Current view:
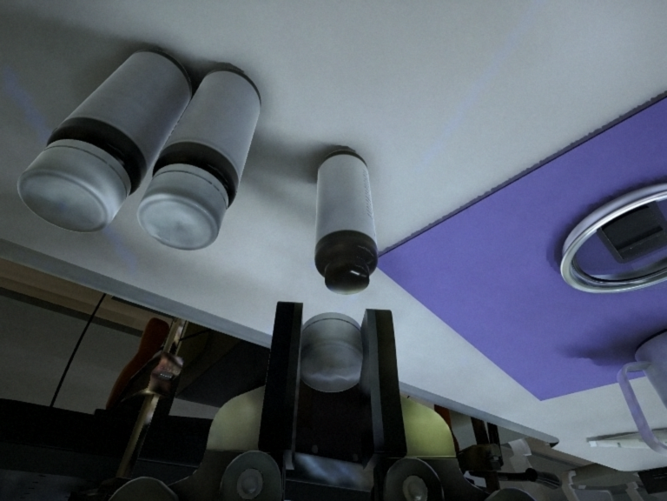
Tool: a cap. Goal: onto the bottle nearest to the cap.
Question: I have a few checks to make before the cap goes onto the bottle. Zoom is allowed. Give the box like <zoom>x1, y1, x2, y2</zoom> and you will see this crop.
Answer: <zoom>240, 250, 420, 430</zoom>
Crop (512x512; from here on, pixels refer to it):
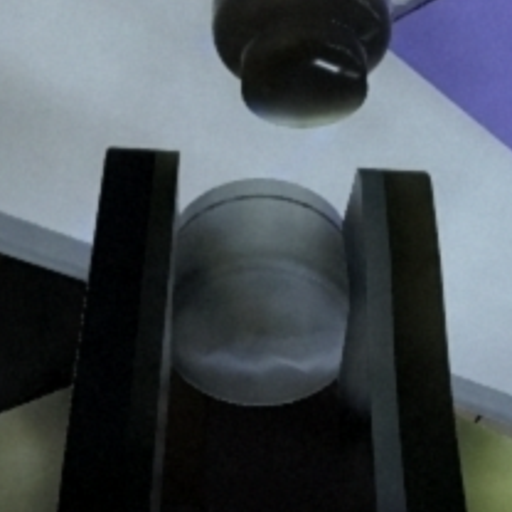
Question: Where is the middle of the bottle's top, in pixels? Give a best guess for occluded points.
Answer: (304, 91)
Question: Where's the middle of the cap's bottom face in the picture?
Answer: (259, 251)
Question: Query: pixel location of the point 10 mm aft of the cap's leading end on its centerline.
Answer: (260, 313)
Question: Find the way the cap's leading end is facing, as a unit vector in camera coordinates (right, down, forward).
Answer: [-0.01, -0.45, 0.89]
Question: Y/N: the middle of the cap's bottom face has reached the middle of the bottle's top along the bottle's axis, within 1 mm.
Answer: No
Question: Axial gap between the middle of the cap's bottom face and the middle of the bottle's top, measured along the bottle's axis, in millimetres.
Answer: 19 mm
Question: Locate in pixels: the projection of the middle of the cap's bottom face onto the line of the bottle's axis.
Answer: (310, 229)
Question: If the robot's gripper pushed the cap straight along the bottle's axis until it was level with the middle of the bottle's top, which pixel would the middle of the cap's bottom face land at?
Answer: (259, 114)
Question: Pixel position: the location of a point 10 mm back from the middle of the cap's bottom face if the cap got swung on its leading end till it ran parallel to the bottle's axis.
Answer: (259, 333)
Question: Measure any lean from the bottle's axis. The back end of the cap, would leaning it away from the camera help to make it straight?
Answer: Yes
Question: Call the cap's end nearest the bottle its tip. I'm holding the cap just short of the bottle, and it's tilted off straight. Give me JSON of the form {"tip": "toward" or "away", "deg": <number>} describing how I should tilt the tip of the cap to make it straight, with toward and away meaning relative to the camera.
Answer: {"tip": "toward", "deg": 21}
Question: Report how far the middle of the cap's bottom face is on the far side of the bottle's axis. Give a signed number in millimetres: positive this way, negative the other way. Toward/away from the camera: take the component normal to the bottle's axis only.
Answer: +5
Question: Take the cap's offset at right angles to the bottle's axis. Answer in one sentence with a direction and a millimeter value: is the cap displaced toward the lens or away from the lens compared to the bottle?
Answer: It is displaced 5 mm away from the lens.
